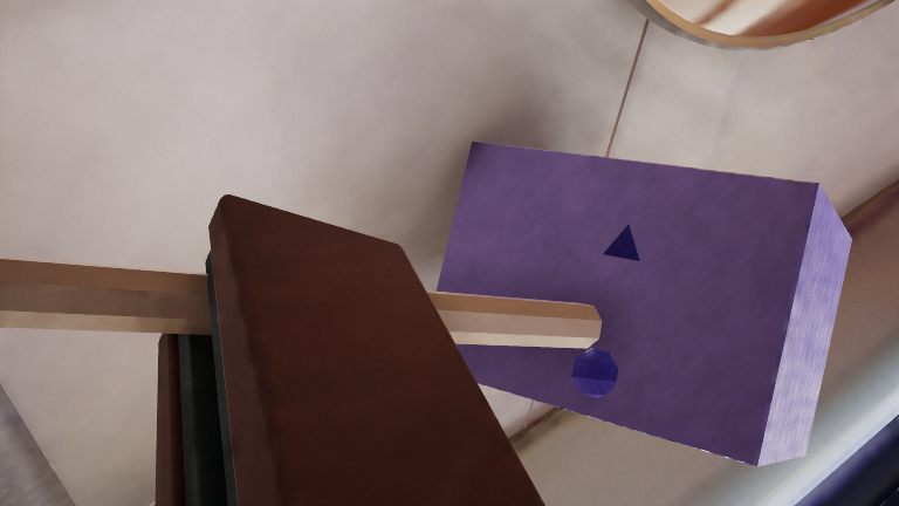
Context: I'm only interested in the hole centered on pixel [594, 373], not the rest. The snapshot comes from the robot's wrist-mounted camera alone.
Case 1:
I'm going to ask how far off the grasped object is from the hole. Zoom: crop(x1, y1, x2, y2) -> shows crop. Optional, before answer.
crop(440, 176, 770, 506)
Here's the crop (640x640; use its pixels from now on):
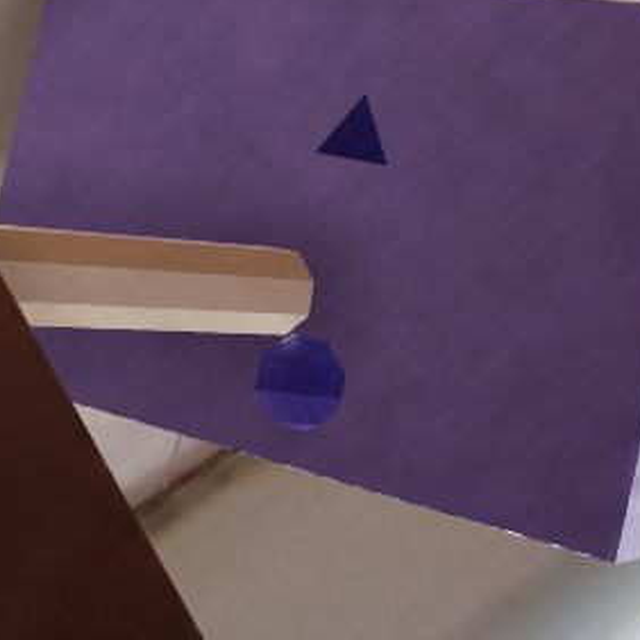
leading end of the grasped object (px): [278, 290]
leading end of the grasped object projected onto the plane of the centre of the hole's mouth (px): [392, 319]
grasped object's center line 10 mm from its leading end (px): [190, 285]
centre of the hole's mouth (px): [299, 382]
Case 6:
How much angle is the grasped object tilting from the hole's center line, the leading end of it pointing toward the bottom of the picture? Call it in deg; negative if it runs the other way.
-6
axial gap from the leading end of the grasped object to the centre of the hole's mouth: 28 mm
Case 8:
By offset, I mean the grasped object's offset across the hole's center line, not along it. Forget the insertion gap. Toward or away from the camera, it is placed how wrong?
Too much toward the camera
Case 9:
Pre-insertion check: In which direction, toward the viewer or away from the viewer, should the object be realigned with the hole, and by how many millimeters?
Away from the viewer, 8 mm
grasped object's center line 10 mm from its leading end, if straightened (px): [226, 277]
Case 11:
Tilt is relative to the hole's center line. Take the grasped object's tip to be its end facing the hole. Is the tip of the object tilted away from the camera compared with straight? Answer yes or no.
no
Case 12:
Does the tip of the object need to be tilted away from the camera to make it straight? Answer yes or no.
yes
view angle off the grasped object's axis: 39°
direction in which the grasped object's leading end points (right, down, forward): [0.74, 0.09, 0.67]
